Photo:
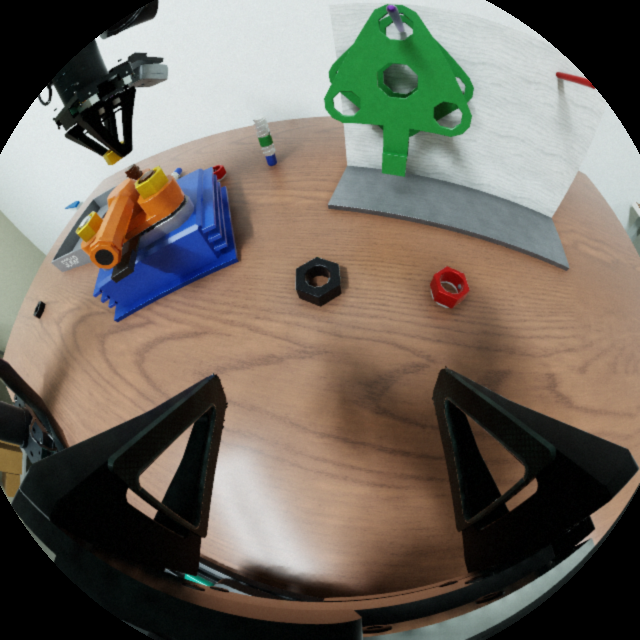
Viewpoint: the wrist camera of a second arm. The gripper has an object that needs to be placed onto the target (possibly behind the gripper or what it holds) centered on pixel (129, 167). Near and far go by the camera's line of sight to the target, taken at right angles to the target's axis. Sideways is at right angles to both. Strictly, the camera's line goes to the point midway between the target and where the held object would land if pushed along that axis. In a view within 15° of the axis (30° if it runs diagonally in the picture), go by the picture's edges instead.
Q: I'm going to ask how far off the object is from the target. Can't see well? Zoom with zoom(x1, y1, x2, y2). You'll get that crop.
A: zoom(80, 130, 180, 230)
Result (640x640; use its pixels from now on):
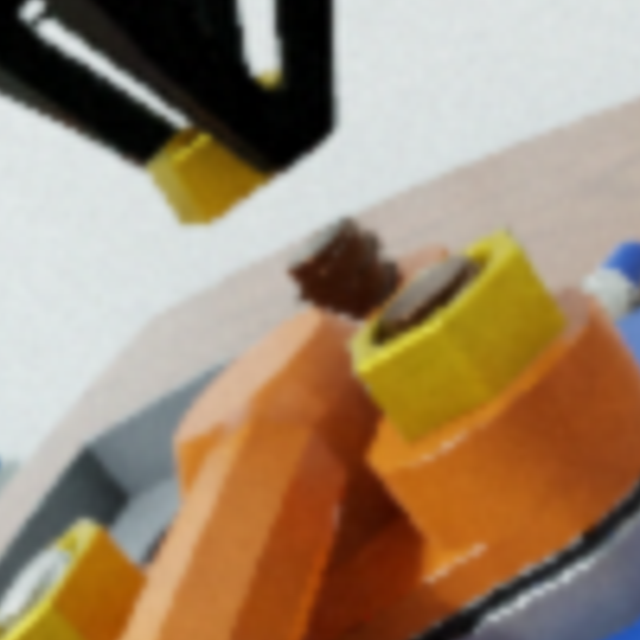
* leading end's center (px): (255, 175)
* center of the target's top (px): (318, 241)
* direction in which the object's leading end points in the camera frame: [0.07, 0.41, 0.91]
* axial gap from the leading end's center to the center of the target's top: 20.1 mm
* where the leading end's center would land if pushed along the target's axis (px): (305, 251)

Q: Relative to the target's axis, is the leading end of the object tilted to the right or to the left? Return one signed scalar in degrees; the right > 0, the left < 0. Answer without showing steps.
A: -1.2
